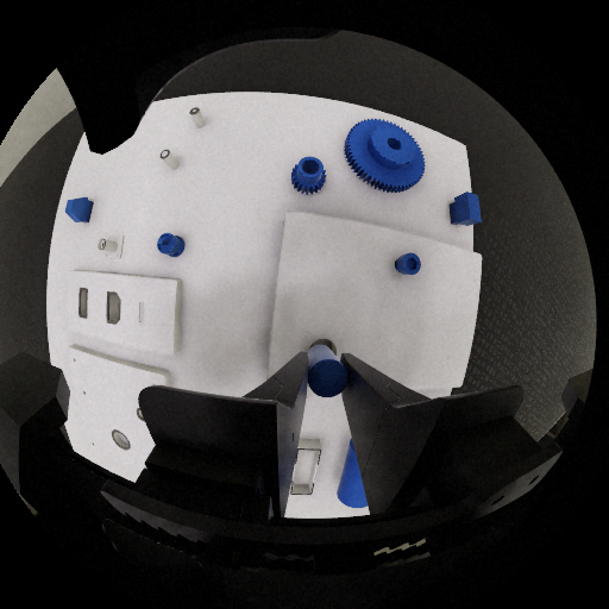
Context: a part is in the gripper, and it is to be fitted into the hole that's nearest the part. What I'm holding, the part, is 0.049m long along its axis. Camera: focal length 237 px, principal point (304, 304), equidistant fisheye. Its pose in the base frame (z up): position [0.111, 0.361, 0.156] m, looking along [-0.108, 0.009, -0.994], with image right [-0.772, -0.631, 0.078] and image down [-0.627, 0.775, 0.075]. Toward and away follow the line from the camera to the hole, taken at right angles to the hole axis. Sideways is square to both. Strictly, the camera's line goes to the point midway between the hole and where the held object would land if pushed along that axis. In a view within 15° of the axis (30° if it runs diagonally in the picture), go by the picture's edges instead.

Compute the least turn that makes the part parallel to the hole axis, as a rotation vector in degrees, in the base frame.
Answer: [-3, -8, 0]
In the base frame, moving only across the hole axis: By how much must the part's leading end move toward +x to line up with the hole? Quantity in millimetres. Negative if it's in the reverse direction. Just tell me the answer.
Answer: 0.0
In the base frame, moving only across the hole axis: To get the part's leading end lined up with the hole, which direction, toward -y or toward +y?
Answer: -y
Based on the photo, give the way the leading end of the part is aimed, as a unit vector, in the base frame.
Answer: [-0.13, 0.05, -0.99]
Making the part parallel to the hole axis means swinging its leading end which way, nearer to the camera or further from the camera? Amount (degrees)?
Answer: nearer, 8.2°
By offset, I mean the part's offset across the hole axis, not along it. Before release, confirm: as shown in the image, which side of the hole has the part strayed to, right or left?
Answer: Left
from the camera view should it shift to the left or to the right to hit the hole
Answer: to the right
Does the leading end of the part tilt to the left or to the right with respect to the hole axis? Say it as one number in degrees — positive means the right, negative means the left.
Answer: 0.5
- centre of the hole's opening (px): (322, 352)
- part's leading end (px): (319, 357)
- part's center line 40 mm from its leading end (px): (326, 373)
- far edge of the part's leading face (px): (325, 369)
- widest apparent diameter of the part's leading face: 27 px
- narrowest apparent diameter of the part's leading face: 26 px
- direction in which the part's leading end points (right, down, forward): [0.00, 0.05, 1.00]
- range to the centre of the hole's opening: 14.3 cm
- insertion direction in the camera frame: [-0.08, -0.08, 0.99]
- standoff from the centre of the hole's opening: 2.1 mm
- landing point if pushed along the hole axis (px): (319, 356)
